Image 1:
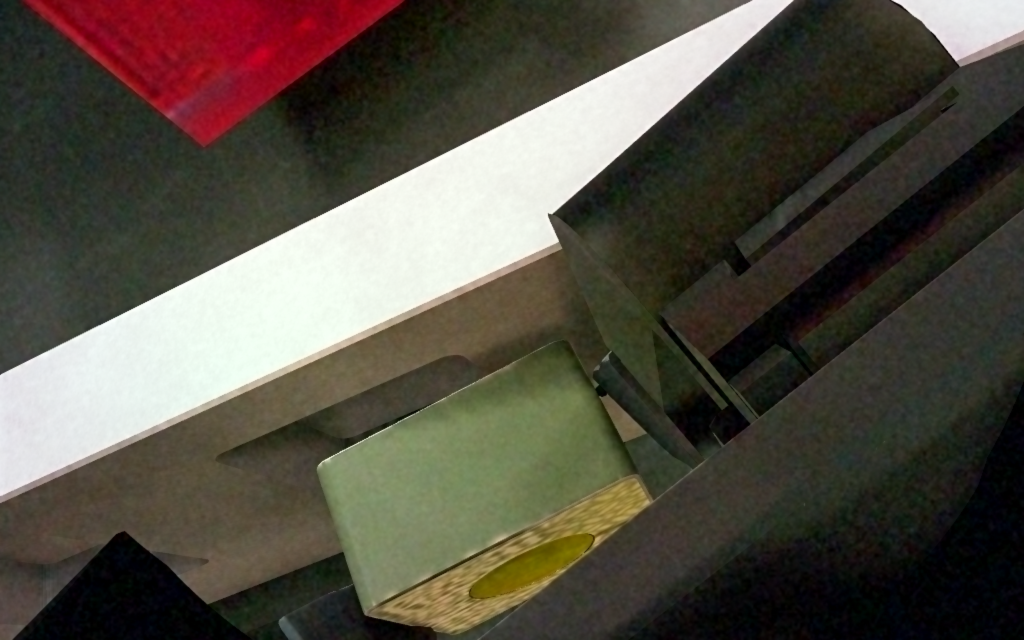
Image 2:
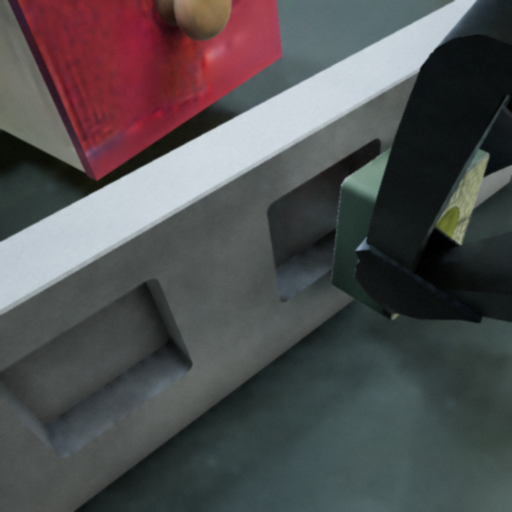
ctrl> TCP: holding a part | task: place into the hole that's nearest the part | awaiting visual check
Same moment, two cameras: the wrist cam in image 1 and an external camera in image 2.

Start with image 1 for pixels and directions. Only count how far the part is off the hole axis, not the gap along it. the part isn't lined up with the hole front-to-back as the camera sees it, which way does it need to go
back, away from the camera
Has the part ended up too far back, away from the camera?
No
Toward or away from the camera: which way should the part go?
Away from the camera
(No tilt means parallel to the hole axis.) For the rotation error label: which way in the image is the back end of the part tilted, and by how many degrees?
Right, 8°
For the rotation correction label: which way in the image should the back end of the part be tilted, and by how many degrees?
Left, 8°
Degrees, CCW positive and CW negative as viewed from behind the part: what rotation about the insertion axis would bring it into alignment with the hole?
8°
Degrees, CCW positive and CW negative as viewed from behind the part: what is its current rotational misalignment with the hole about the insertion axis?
-8°
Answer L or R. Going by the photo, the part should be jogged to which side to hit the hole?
L
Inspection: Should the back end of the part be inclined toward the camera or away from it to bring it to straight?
The back end should be inclined 2° away from the camera.
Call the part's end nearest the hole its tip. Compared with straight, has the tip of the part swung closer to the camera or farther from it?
farther
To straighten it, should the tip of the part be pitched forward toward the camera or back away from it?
The tip should be pitched forward toward the camera.
